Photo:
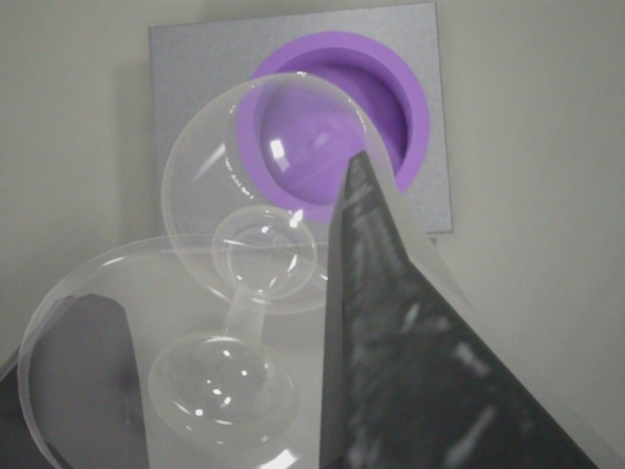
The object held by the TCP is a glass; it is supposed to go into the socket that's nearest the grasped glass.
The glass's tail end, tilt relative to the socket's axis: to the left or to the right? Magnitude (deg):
0 deg
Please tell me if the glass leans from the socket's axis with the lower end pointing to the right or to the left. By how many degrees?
0 deg
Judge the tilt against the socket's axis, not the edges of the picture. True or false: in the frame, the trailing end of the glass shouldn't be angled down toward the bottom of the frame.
True
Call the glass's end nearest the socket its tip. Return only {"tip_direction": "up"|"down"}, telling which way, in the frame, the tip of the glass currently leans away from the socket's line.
{"tip_direction": "up"}
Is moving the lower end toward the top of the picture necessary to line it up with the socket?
yes
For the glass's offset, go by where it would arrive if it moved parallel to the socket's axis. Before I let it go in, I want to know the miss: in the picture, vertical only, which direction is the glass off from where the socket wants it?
Down
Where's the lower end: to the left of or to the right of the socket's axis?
left
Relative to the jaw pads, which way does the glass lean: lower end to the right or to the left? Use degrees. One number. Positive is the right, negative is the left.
-1
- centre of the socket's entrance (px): [332, 126]
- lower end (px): [295, 146]
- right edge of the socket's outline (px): [413, 125]
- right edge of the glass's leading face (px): [369, 145]
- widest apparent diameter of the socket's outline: 161 px
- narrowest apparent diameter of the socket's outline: 157 px
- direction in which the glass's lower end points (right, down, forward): [0.06, -0.44, 0.90]
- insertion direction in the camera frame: [0.06, 0.04, 1.00]
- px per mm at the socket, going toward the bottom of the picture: 2.9
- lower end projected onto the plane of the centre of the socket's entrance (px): [298, 153]
